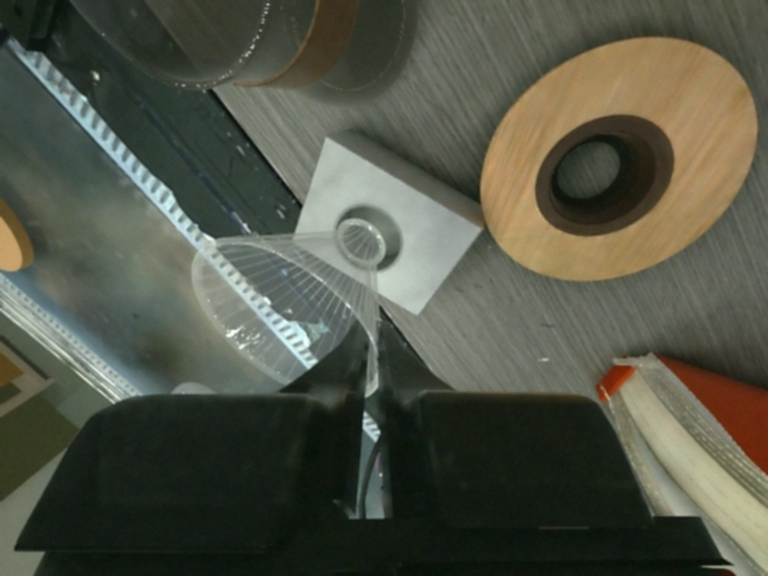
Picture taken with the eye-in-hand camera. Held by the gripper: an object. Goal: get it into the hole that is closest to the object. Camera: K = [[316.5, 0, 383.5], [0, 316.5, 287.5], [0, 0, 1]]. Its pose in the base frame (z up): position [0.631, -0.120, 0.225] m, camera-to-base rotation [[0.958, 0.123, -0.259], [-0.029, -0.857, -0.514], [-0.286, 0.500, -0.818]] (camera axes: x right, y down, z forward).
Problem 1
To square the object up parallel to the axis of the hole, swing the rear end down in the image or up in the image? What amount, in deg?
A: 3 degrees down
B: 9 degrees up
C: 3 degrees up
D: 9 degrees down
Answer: B

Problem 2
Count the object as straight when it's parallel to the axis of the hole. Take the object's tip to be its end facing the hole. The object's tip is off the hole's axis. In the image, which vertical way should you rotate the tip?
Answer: Down

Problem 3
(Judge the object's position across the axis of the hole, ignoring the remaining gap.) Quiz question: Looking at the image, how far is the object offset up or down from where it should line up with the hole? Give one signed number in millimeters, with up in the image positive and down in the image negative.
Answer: +3 mm

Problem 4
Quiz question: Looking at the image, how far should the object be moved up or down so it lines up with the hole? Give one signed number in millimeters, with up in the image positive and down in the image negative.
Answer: -3 mm

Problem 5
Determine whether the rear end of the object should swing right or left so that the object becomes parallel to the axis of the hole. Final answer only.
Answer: right

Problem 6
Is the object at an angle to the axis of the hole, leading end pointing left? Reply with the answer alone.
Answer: no

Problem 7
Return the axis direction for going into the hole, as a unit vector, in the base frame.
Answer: [0.00, 0.00, -1.00]

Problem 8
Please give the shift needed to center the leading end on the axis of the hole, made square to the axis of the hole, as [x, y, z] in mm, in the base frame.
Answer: [-0.5, -3.5, 0.0]
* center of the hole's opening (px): (367,240)
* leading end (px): (361,242)
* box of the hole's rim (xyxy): [335, 206, 400, 271]
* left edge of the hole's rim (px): (335,236)
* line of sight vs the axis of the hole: 30 degrees
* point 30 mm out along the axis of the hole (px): (350,259)
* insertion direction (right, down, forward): [0.29, -0.50, 0.82]
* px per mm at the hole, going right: 1.4
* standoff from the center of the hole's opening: 12 mm
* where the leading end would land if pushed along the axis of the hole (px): (367,235)
